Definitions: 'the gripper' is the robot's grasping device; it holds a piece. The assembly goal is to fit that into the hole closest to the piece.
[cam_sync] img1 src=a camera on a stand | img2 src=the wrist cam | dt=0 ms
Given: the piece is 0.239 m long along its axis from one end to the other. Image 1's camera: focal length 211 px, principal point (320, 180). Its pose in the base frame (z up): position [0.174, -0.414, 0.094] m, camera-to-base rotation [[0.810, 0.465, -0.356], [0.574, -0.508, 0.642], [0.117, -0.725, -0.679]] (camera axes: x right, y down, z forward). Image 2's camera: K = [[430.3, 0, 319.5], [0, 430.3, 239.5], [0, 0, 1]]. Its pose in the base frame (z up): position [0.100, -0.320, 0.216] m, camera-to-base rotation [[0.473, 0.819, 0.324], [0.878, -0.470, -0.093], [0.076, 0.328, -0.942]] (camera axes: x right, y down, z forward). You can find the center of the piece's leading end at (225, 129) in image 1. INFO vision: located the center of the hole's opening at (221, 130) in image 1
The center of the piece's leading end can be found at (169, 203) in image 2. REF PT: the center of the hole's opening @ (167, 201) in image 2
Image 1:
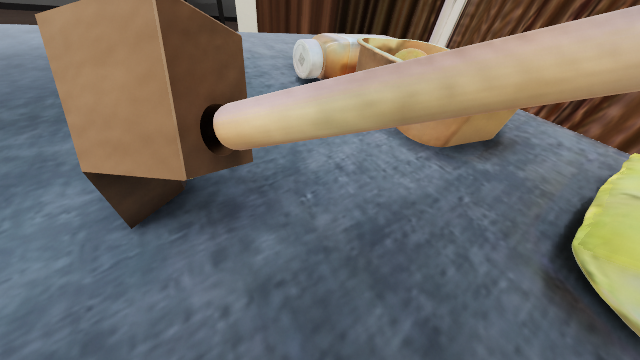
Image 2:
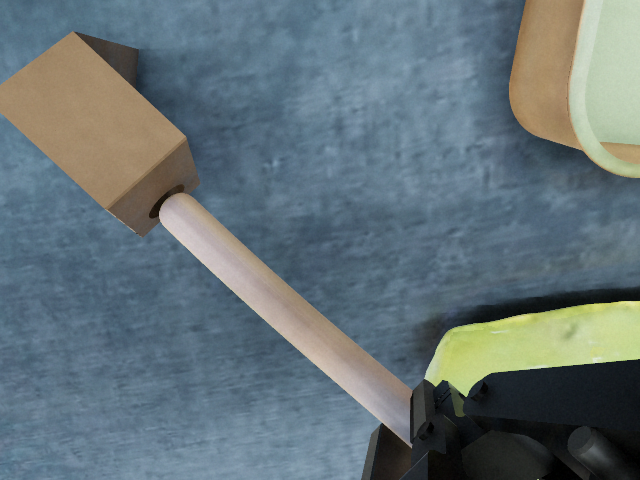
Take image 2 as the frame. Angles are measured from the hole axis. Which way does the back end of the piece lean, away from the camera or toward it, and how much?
Toward the camera, 8 degrees.

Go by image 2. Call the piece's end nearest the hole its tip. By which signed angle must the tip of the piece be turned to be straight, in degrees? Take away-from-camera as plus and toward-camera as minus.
-8°

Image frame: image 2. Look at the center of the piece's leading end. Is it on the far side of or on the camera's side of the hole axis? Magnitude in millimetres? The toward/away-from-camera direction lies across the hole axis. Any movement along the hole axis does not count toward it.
0 mm

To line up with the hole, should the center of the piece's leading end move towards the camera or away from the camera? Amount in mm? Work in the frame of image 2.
0 mm
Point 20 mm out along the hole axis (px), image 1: (274, 130)
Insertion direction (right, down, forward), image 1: [-0.95, -0.07, 0.30]
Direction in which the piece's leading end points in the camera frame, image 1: [-0.94, 0.07, 0.32]
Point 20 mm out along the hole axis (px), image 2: (206, 237)
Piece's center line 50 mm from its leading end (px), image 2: (267, 291)
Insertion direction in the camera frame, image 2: [-0.73, -0.68, -0.01]
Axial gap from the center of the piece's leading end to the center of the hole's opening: 1 mm
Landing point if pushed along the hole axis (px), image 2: (167, 201)
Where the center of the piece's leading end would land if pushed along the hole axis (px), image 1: (221, 129)

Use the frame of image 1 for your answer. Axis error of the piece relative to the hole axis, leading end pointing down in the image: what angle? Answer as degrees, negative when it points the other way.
8

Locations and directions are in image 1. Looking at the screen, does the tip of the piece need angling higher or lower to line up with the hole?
Higher
